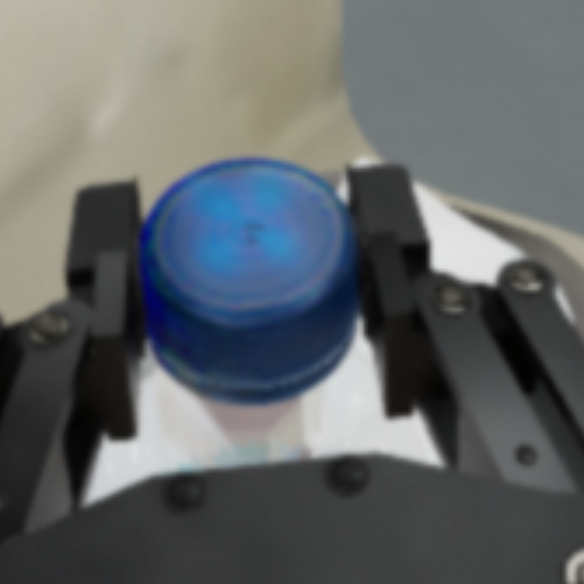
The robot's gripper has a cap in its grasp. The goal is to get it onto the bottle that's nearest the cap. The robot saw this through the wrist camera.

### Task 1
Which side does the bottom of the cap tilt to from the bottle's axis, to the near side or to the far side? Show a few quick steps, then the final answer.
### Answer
Bottom at (252, 313)
10 mm back along its center line: (249, 266)
If it were straight, that would be at (250, 273)
The difference has a component of 7.7 px to the far side
At about 6.16 px/mm, that's 7.7 / 6.16 = 1.2 mm
Its top leans asin(1.2 / 10) = 7° that way, so its bottom points to the near side
So: near side
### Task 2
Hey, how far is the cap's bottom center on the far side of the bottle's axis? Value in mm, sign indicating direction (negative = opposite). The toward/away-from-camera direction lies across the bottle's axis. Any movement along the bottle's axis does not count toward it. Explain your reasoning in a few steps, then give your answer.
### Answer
Bottom at (252, 313), bottle at (240, 359)
Gap along the axis ≈ 9.3 mm
Pushed straight on, it lands at (253, 347)
Its miss has a component of 10.8 px to the far side
Scale that way ≈ 6.15 px/mm
Offset = 10.8 / 6.15 = 1.8 mm
So: +1.8
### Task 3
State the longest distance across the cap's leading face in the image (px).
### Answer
214
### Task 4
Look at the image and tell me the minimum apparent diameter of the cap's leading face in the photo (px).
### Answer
176
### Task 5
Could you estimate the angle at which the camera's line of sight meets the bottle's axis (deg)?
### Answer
30
